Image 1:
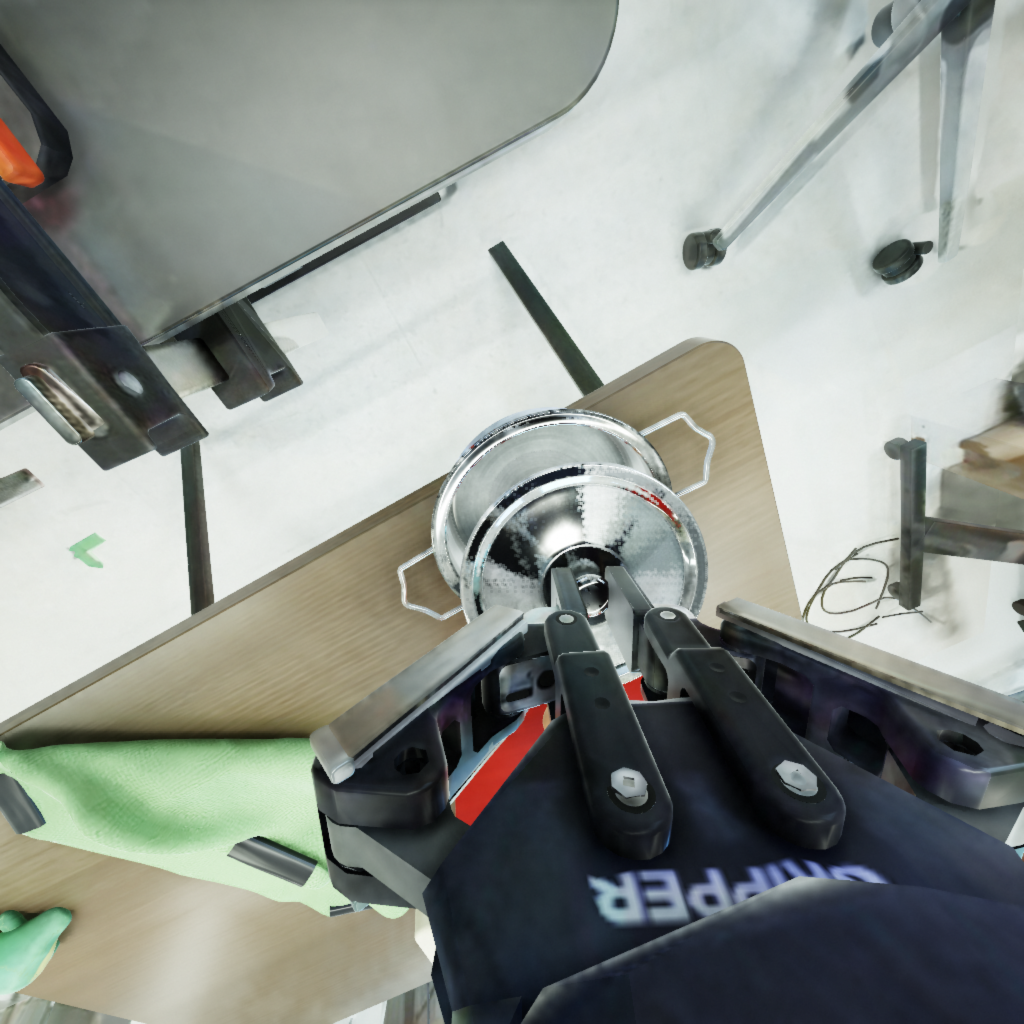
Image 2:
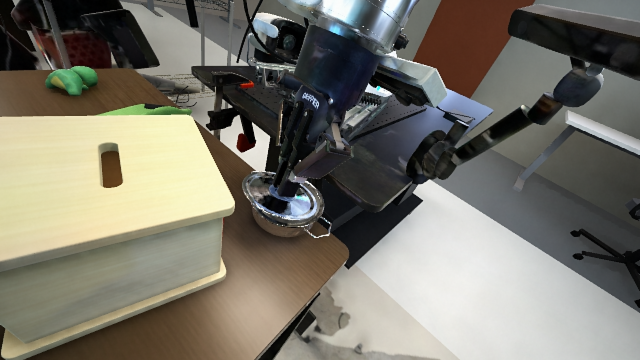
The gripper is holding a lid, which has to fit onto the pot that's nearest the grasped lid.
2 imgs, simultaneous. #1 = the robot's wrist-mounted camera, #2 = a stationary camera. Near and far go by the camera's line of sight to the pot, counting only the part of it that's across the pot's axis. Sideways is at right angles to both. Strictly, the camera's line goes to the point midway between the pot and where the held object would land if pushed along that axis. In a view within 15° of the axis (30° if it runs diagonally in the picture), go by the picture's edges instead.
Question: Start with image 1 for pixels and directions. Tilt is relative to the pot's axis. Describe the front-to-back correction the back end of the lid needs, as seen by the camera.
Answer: Leaning away from the camera

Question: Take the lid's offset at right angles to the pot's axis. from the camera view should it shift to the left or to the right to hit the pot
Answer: to the left

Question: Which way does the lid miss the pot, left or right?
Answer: right

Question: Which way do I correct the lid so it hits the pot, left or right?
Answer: left

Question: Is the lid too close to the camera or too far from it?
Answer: Too far

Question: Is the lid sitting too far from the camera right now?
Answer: Yes
